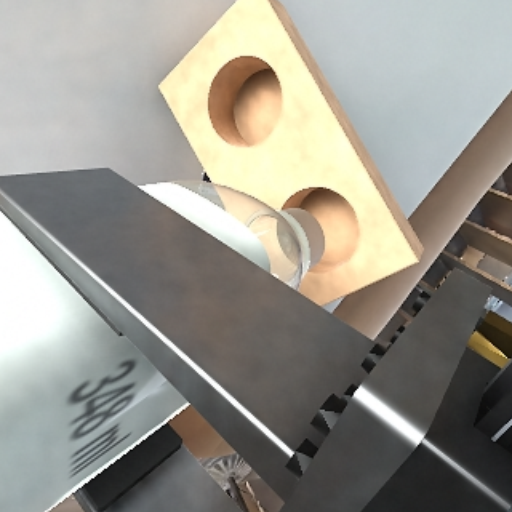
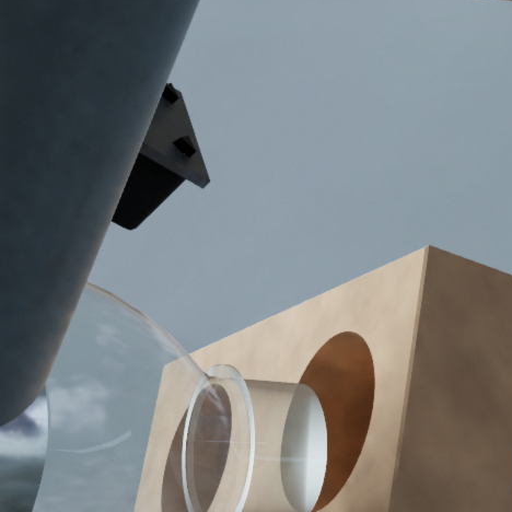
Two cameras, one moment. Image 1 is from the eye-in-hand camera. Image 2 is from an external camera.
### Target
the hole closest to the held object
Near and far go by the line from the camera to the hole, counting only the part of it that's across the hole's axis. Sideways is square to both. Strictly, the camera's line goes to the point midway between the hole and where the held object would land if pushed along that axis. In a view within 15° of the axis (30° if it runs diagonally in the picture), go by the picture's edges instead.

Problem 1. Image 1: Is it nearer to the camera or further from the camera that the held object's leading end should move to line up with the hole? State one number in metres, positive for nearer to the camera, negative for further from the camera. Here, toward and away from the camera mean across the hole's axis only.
0.0092
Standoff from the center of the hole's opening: 0.0060 m

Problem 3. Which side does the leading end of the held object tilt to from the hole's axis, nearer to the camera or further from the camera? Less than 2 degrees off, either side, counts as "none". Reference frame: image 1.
Nearer

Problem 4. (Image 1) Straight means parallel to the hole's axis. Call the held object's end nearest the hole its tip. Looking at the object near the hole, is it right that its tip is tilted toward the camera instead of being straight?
Yes
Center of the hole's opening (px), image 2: [325, 421]
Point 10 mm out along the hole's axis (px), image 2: [289, 410]
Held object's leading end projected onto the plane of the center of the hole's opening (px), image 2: [317, 458]
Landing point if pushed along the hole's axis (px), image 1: [300, 237]
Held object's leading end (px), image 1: [296, 239]
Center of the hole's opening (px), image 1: [315, 231]
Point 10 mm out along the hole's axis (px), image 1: [309, 234]
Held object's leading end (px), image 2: [295, 452]
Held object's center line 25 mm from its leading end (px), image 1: [267, 251]
